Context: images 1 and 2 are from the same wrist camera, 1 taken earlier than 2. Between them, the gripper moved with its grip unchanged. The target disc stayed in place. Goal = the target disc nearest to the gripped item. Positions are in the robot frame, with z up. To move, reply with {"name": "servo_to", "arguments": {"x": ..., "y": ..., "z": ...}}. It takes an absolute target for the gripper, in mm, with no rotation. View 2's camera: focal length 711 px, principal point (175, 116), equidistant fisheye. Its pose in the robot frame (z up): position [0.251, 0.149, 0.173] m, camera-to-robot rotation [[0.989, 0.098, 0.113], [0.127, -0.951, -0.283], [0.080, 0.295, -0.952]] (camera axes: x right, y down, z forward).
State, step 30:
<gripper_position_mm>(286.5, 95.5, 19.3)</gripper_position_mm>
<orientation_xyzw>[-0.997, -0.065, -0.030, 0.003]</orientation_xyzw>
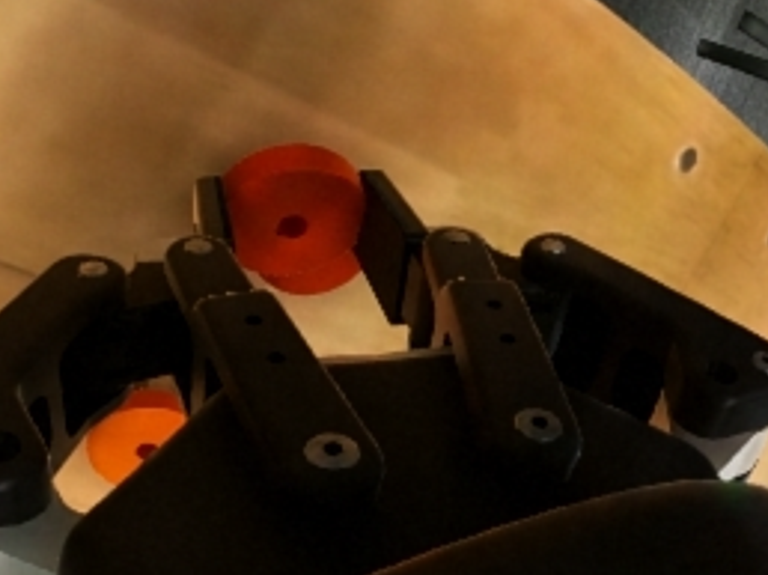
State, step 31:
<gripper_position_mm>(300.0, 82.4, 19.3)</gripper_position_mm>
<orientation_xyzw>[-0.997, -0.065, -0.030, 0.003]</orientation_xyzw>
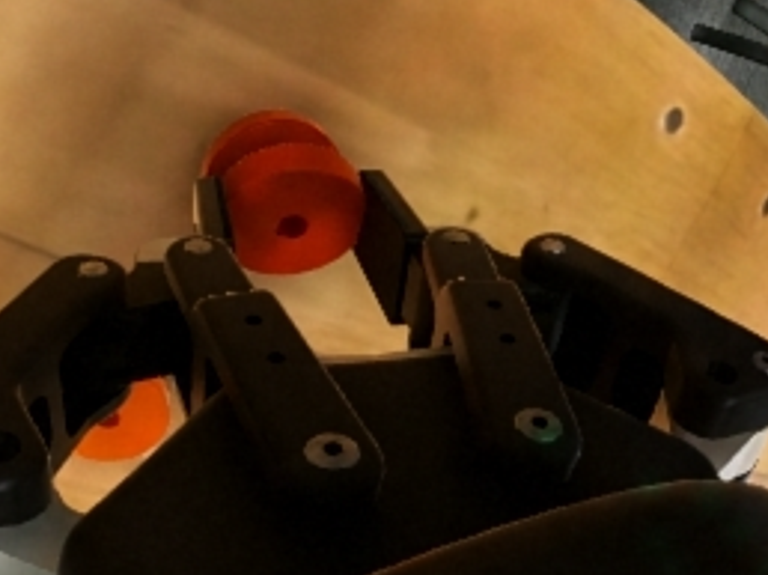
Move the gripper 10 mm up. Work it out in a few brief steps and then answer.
Now at (300.0, 82.4, 19.3)
Move by (0.0, 0.0, 10.0)
x: 300.0 + 0.0 = 300.0
y: 82.4 + 0.0 = 82.4
z: 19.3 + 10.0 = 29.3
So: {"name": "servo_to", "arguments": {"x": 300.0, "y": 82.4, "z": 29.3}}
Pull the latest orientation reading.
[-0.997, -0.065, -0.030, 0.003]
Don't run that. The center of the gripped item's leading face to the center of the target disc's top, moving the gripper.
{"name": "servo_to", "arguments": {"x": 299.3, "y": 81.6, "z": 10.6}}
